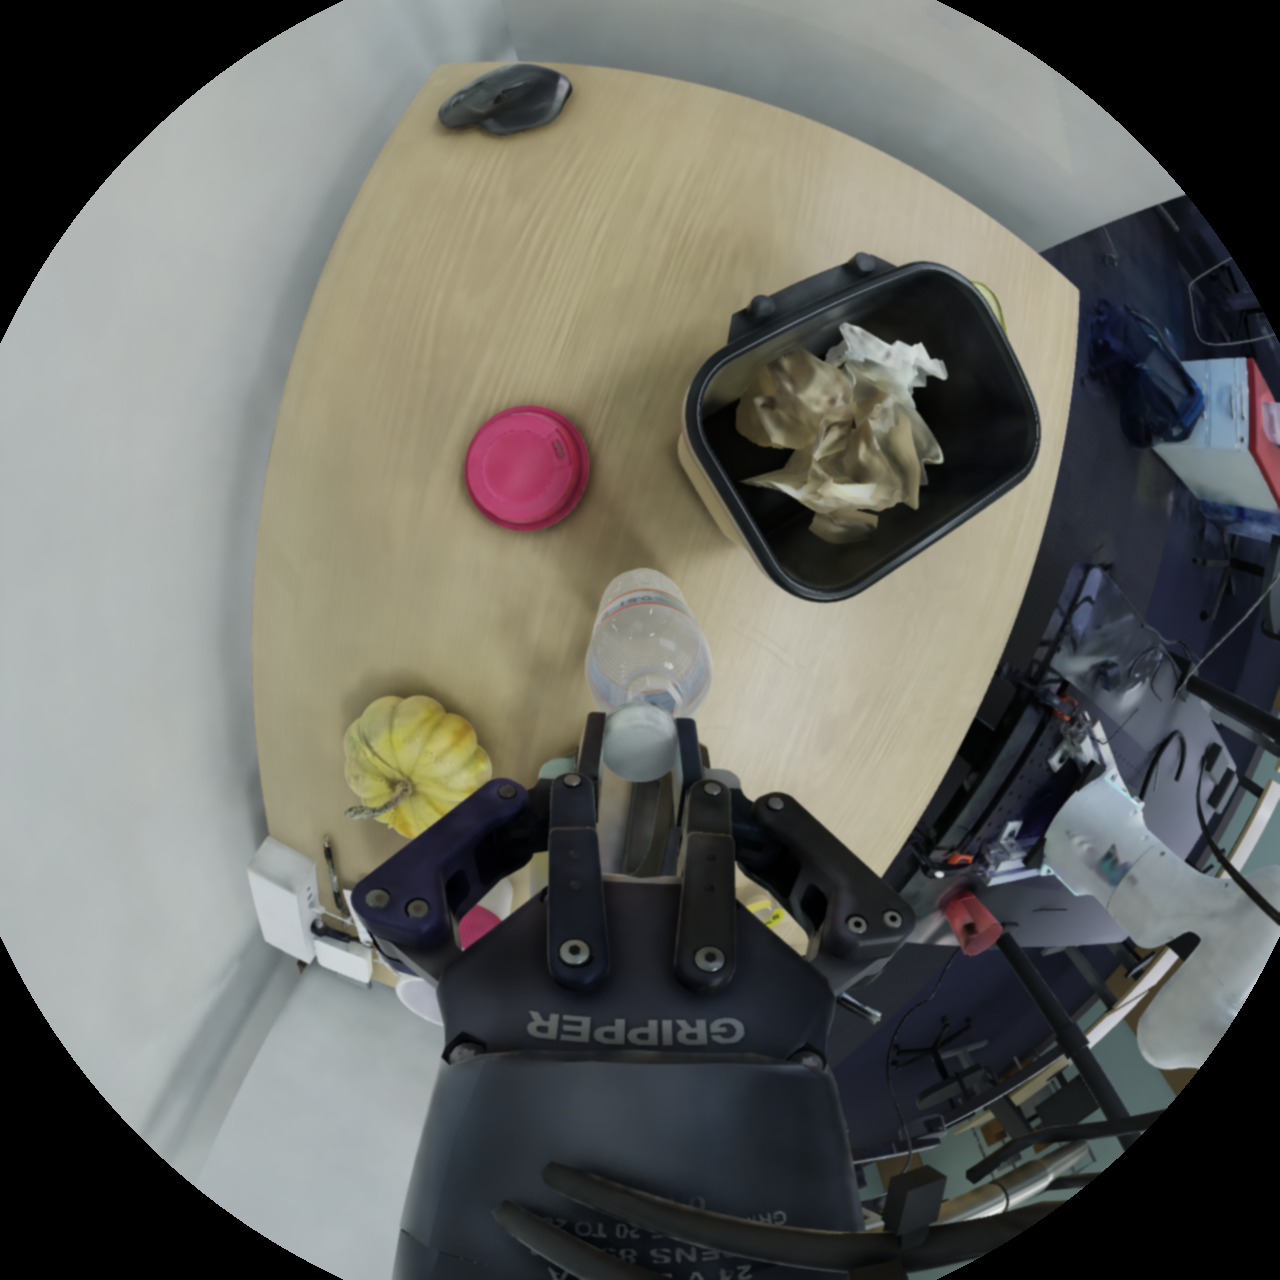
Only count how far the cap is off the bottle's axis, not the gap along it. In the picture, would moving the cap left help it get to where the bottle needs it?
No
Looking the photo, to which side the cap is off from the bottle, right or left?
Left
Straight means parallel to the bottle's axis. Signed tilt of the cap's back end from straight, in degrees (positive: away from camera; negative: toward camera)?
+6.8°
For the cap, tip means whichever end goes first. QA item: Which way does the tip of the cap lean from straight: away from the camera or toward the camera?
The tip leans 6.8° toward the camera.
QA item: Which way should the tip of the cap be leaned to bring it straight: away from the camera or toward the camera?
The tip should be leaned 6.8° away from the camera.
